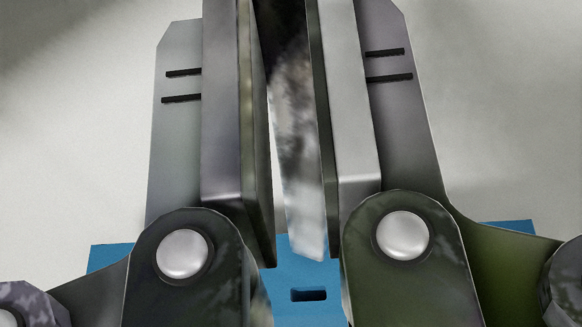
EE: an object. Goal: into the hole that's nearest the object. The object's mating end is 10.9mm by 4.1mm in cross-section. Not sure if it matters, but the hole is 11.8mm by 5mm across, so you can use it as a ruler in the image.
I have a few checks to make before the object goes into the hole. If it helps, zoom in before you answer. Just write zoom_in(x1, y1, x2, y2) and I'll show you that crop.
zoom_in(240, 167, 400, 327)
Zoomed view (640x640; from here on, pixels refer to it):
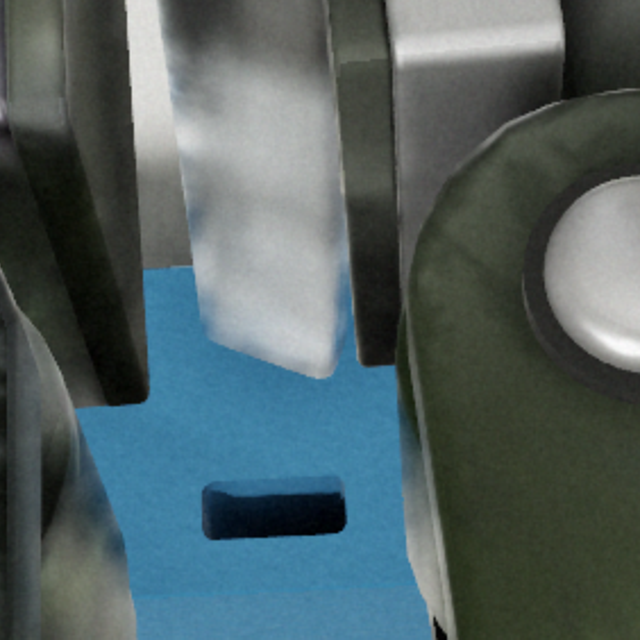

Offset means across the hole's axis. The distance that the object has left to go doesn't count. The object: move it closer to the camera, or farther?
Closer

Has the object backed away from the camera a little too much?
Yes
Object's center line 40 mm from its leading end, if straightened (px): (235, 63)

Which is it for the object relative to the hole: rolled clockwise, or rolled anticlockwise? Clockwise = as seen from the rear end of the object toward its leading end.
Clockwise

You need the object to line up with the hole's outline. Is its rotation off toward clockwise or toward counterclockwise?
It's off toward clockwise.

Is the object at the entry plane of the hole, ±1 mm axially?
No

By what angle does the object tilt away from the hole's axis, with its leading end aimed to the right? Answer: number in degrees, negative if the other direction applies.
-1
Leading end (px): (274, 339)

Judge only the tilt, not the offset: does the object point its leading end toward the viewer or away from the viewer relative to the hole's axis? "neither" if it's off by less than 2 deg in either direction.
neither
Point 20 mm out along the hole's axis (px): (258, 419)
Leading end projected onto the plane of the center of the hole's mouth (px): (293, 472)
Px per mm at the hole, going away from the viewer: 11.9
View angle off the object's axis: 24 deg
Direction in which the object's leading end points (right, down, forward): [0.07, 0.54, 0.84]
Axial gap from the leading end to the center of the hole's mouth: 28 mm
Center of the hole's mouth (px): (273, 507)
